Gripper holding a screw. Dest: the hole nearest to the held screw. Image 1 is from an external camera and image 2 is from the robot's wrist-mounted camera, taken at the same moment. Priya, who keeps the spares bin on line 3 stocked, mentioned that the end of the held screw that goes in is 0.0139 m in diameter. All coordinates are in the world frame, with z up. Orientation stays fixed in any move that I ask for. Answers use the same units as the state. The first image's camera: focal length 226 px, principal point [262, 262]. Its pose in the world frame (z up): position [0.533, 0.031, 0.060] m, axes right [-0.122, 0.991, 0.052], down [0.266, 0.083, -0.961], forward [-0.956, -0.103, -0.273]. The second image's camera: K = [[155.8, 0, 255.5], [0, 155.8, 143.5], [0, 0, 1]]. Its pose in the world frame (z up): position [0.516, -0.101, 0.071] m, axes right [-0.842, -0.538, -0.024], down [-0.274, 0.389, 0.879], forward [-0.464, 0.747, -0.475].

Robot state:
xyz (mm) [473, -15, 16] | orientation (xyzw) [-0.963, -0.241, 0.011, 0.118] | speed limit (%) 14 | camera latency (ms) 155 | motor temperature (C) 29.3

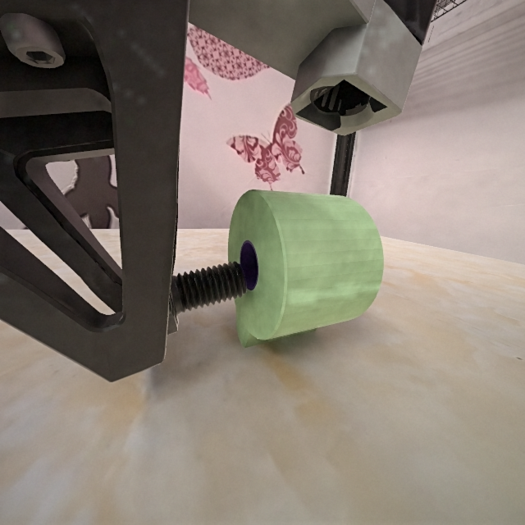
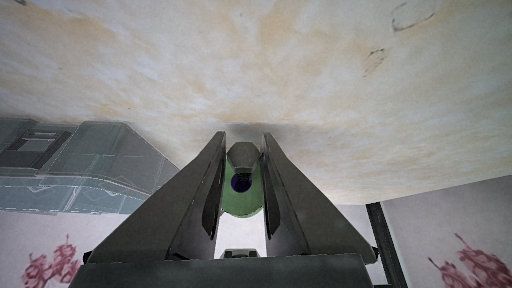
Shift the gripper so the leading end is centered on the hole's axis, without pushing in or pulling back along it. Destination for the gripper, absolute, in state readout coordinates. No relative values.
[476, -13, 22]
